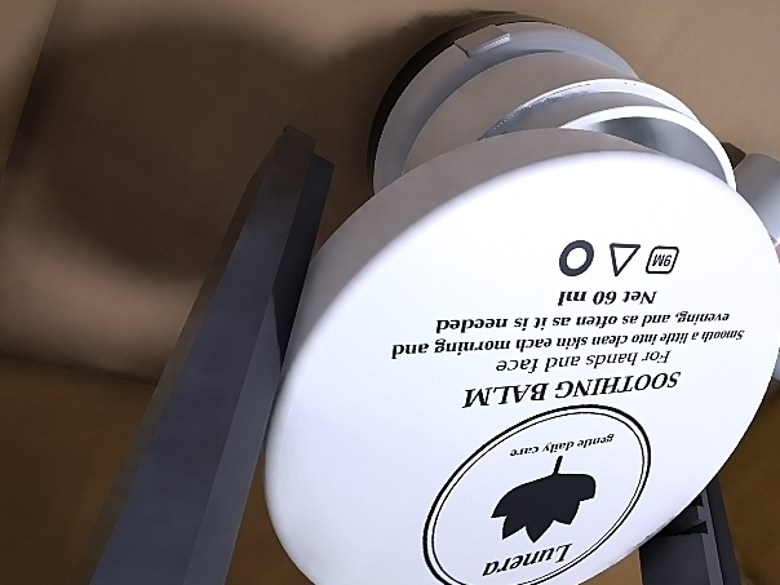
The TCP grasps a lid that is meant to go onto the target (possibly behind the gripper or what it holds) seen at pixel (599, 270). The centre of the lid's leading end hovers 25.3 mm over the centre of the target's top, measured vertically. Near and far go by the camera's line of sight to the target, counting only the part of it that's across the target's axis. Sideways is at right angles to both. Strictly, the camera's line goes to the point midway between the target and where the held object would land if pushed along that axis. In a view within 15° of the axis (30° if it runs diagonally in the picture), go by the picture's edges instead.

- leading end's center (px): [526, 376]
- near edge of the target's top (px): [523, 148]
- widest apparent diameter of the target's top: 336 px
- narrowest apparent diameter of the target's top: 234 px
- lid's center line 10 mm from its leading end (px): [560, 421]
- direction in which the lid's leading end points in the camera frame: [-0.37, -0.44, 0.82]
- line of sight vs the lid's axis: 45°
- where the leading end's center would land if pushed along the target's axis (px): [472, 279]
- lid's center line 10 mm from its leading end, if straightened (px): [557, 429]
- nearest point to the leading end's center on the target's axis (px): [677, 354]
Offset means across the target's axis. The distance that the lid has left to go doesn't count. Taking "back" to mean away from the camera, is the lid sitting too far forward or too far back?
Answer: too far forward
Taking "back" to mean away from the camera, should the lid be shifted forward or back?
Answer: back
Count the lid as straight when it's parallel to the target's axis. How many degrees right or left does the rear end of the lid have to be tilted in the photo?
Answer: 6° left.
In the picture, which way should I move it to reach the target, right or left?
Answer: right
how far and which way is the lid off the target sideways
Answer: 20.2 mm left
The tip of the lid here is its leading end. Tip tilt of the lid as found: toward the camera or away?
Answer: As found, the tip is tilted 5° away from the camera.
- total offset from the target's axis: 26.9 mm
